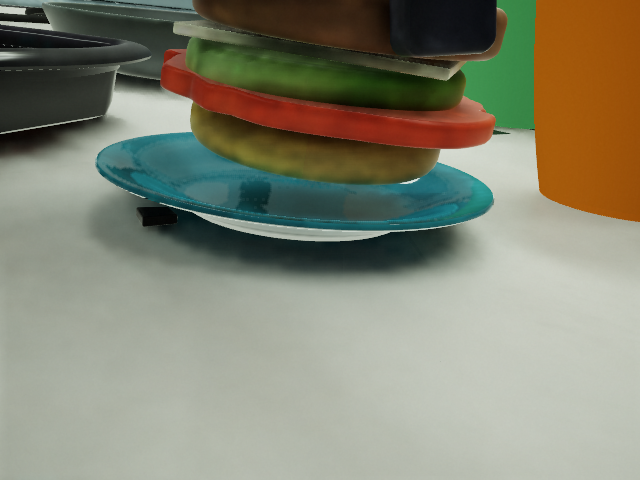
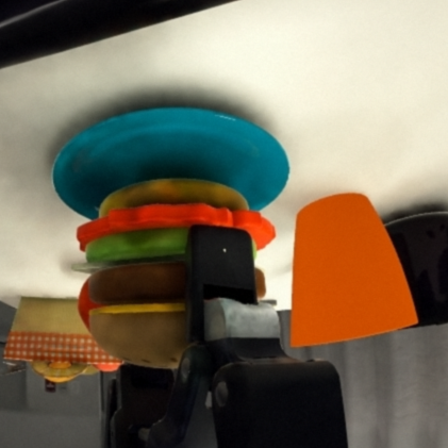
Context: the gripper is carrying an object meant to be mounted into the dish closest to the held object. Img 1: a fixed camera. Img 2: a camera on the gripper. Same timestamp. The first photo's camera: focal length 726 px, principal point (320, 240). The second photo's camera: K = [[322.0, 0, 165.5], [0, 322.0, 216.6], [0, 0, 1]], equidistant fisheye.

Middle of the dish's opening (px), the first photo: (297, 167)
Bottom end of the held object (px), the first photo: (313, 152)
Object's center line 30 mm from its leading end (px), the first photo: (332, 30)
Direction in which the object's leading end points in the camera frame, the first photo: [-0.15, 0.92, 0.36]
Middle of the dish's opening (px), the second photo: (172, 191)
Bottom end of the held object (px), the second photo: (174, 205)
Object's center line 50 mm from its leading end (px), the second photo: (177, 327)
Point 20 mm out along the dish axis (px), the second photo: (174, 236)
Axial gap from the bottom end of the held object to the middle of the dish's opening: 4.8 mm
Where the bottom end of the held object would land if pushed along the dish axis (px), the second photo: (173, 195)
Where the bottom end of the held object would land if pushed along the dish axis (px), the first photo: (311, 170)
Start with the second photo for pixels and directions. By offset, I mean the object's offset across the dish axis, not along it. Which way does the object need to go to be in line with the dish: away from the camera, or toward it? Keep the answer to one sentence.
It needs to go toward the camera.
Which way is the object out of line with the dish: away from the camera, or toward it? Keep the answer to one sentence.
It is out of line away from the camera.
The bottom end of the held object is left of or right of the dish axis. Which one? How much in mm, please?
Right, 0.5 mm
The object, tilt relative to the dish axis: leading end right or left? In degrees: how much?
Right, 0.9 deg
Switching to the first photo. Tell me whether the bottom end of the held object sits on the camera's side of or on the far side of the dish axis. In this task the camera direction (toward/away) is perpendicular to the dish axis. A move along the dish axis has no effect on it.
Camera's side
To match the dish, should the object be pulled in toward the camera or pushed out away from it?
Pushed out
